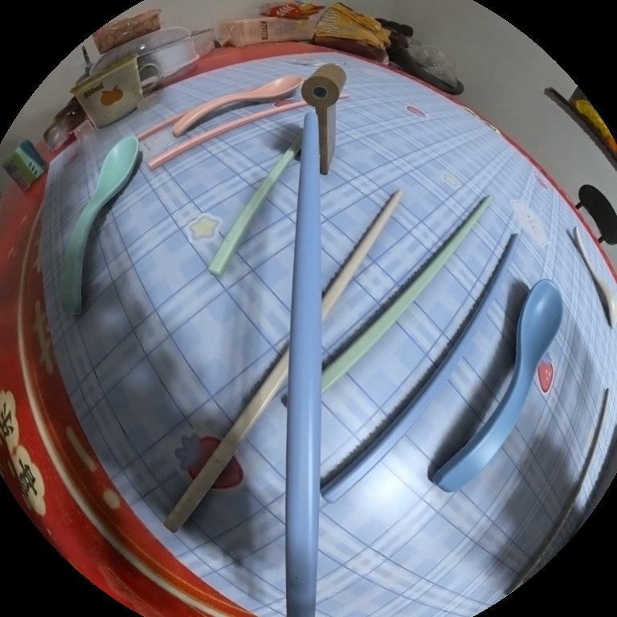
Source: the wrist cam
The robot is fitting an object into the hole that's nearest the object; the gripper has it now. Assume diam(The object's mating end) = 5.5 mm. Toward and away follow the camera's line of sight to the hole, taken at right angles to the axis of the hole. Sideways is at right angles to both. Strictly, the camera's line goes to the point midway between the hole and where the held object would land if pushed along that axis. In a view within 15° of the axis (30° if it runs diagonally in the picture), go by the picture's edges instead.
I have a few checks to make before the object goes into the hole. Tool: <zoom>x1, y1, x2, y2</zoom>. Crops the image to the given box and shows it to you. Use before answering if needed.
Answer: <zoom>290, 50, 390, 150</zoom>
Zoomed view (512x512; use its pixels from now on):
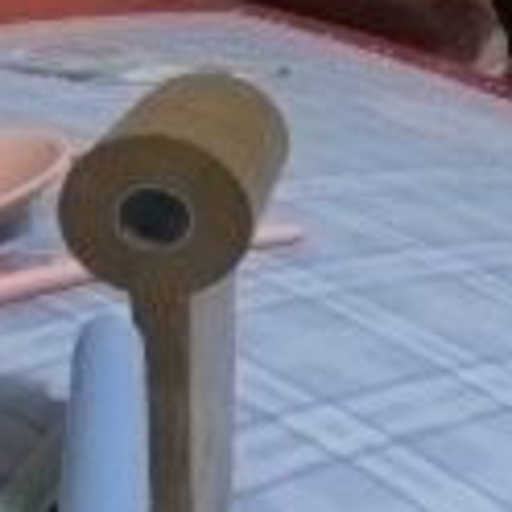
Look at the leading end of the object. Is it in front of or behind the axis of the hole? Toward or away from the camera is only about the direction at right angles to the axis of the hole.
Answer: in front
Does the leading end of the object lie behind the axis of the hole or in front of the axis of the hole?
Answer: in front
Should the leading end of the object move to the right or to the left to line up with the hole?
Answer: left
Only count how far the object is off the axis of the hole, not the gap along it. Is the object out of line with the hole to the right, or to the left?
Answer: right
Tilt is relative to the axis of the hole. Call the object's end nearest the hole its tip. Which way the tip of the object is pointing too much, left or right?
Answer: It points too much to the left.
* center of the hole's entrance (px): [153, 218]
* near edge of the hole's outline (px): [170, 192]
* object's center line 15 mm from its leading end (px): [107, 404]
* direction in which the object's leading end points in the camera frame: [0.02, -0.95, 0.32]
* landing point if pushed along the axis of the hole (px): [183, 203]
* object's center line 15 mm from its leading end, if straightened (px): [66, 395]
